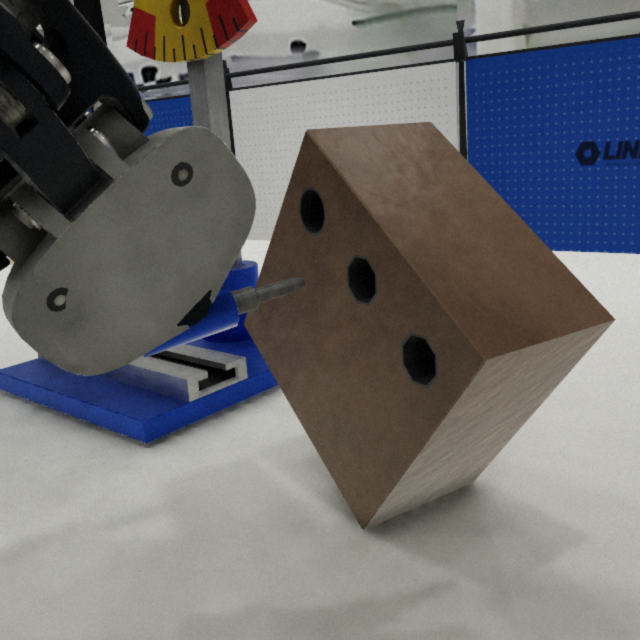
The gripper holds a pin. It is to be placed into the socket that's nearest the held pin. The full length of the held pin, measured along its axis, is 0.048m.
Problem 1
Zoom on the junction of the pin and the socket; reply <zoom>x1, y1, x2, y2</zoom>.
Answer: <zoom>150, 120, 450, 420</zoom>
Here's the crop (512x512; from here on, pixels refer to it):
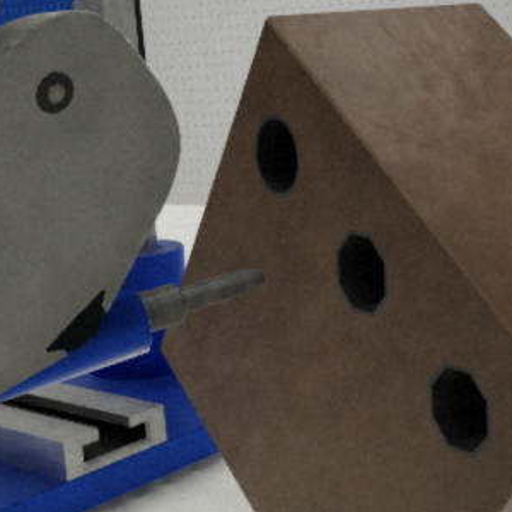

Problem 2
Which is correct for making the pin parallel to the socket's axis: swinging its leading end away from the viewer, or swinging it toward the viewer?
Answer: away

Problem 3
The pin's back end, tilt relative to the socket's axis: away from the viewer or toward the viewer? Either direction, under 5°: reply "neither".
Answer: away

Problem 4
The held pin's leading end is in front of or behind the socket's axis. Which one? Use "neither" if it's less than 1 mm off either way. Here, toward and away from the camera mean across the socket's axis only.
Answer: behind

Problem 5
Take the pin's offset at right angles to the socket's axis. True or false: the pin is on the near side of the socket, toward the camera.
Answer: False

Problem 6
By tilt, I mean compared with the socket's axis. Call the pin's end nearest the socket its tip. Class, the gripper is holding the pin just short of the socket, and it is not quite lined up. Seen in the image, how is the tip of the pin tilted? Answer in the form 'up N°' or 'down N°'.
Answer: up 6°

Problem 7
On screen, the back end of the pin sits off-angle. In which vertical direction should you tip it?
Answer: Up
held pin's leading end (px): [260, 275]
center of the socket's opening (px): [361, 273]
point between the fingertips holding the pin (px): [78, 335]
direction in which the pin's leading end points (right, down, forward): [0.87, -0.31, 0.40]
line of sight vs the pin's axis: 67°
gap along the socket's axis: 14.3 mm
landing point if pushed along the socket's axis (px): [332, 261]
